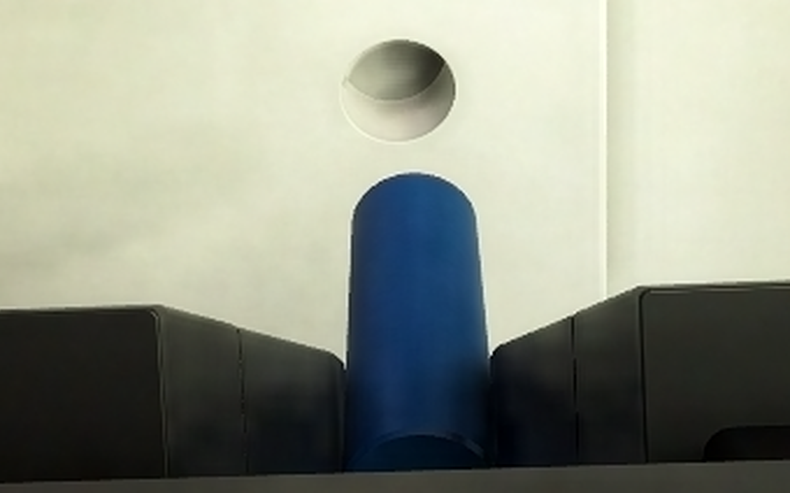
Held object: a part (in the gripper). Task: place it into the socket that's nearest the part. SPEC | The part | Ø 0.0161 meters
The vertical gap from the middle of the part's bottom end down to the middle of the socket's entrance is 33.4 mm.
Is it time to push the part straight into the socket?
No. Tilt the part's tail end 4° to the right, pivoting on its leading end. Shift the part 0.5 mm to the right and 2.0 mm nearer to the camera. Then push it straight in.
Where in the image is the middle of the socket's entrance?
[398, 92]
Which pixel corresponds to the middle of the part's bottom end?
[414, 224]
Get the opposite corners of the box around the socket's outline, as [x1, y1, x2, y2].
[341, 40, 453, 142]
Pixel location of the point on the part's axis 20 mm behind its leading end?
[416, 318]
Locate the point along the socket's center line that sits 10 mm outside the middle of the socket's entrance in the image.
[403, 124]
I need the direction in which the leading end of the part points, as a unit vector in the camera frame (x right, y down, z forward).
[0.04, -0.43, 0.90]
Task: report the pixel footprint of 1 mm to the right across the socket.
6.7
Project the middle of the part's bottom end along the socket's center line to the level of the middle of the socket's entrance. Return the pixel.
[396, 105]
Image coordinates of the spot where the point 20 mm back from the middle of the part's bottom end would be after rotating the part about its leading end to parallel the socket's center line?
[427, 315]
